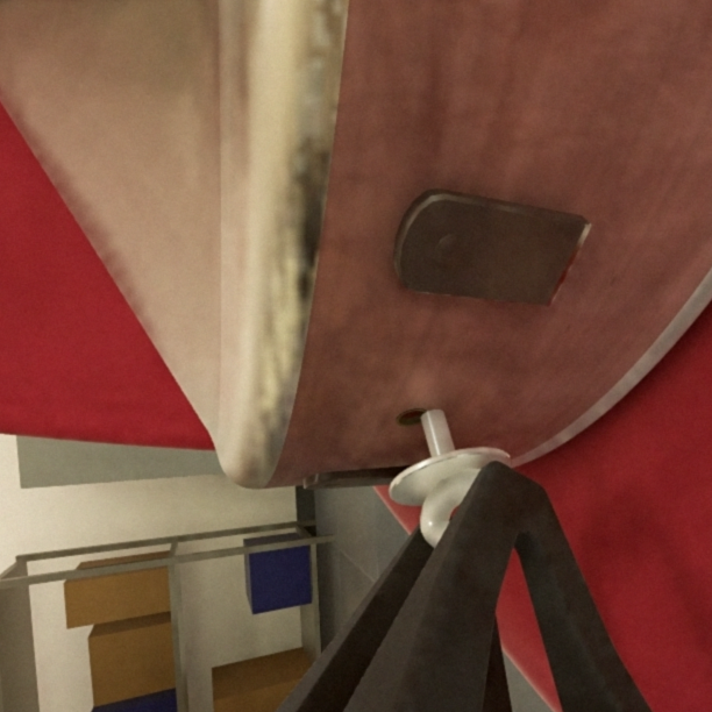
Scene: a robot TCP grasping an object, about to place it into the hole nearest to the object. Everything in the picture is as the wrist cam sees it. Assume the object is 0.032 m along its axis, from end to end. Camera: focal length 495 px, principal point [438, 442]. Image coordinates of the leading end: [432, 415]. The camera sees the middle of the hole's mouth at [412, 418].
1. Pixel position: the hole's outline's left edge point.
[399, 422]
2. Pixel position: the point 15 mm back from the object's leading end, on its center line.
[449, 474]
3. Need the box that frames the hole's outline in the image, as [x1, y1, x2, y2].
[399, 411, 425, 425]
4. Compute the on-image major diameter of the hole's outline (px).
27
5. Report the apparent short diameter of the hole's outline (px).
12
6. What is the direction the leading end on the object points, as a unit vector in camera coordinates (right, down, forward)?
[-0.25, -0.88, 0.40]
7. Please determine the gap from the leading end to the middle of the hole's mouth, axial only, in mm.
1.5
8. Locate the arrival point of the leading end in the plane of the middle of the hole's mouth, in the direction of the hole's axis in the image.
[430, 410]
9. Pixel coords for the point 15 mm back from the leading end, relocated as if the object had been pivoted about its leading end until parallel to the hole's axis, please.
[449, 475]
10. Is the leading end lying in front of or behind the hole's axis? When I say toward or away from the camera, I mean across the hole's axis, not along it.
In front
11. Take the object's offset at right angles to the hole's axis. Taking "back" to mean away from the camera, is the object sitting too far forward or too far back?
too far forward
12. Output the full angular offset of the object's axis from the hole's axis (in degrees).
1
